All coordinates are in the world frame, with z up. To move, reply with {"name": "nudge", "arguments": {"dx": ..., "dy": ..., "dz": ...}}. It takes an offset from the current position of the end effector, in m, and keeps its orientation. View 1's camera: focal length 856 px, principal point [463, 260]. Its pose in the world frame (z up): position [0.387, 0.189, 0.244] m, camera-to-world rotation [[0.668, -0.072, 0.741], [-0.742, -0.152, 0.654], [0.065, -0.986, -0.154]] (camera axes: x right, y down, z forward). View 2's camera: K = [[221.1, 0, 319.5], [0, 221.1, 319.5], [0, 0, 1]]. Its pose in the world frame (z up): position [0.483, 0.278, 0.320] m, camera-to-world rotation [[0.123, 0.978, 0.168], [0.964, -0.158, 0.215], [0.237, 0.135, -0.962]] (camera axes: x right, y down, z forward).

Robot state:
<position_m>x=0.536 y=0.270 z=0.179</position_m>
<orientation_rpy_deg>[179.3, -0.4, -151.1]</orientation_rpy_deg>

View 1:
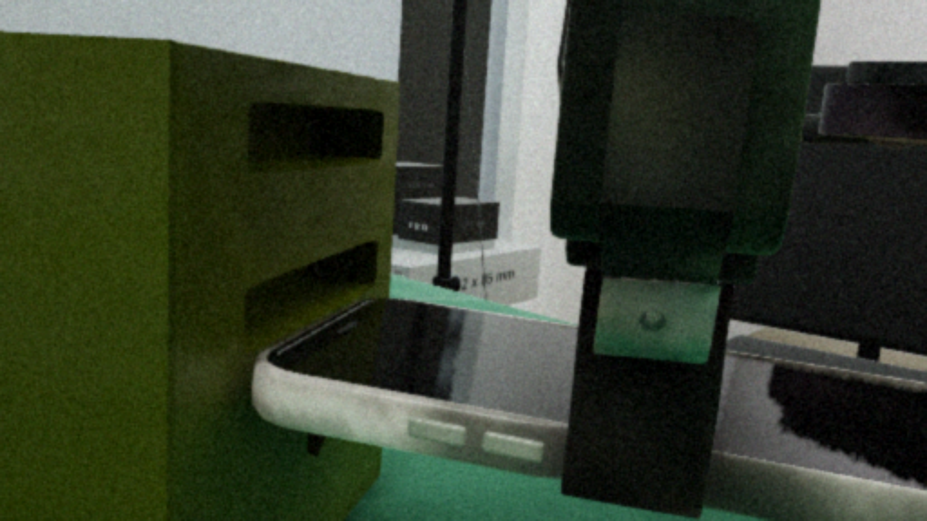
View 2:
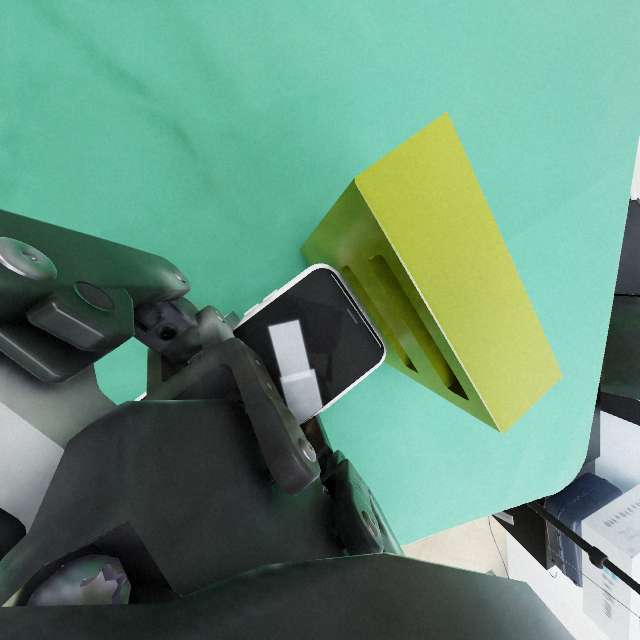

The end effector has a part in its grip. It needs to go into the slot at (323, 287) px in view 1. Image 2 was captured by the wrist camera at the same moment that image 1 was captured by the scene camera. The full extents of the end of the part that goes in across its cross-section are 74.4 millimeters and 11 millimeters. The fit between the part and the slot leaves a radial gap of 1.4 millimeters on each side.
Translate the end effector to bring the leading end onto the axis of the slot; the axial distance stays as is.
{"name": "nudge", "arguments": {"dx": 0.010, "dy": 0.006, "dz": 0.010}}
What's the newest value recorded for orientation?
[179.3, -0.4, -151.1]
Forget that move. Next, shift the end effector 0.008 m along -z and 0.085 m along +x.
{"name": "nudge", "arguments": {"dx": 0.085, "dy": 0.000, "dz": -0.008}}
